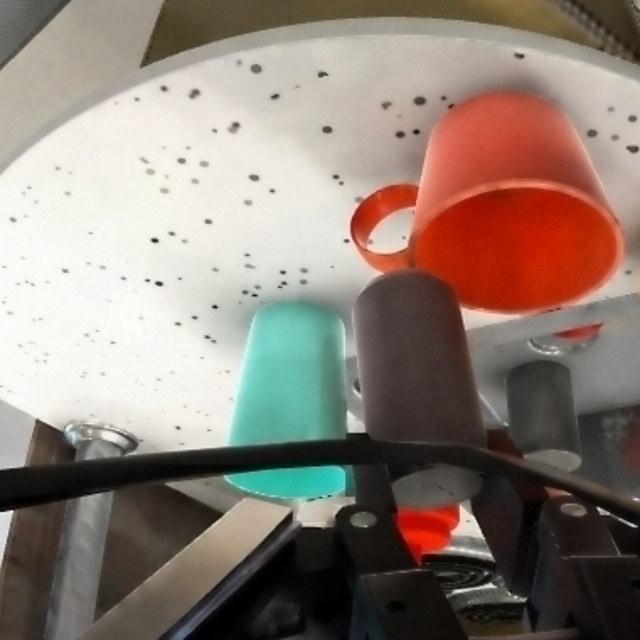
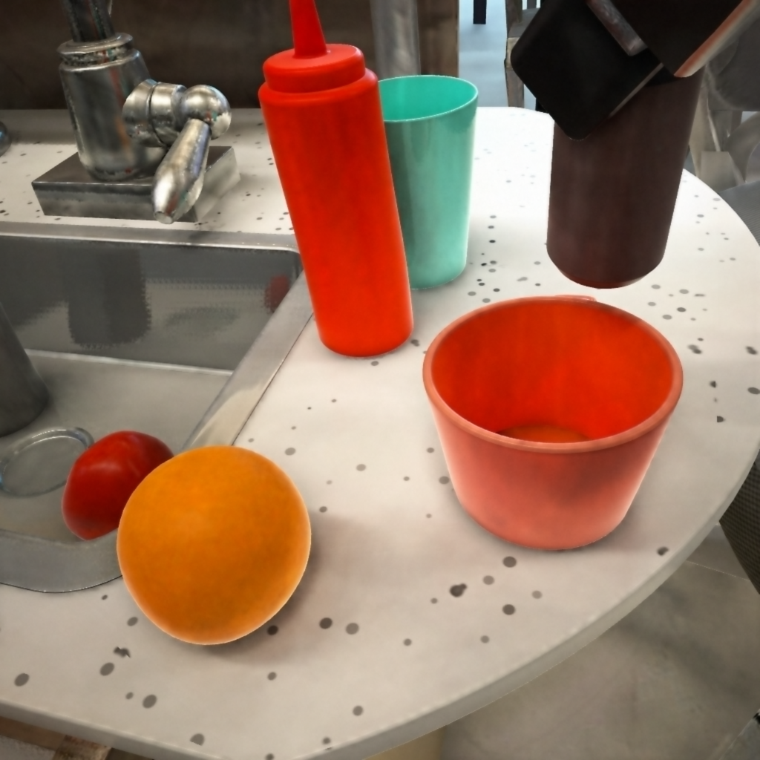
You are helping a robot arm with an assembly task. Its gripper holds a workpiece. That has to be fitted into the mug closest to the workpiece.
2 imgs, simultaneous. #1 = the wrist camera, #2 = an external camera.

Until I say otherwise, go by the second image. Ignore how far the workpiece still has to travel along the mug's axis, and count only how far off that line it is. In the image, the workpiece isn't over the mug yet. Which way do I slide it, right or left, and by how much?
Left, 10.3 mm
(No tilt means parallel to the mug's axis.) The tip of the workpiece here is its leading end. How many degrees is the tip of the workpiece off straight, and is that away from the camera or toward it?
9.0°, away from the camera
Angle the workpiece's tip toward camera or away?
toward
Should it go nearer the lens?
Yes
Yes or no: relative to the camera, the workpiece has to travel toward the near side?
Yes
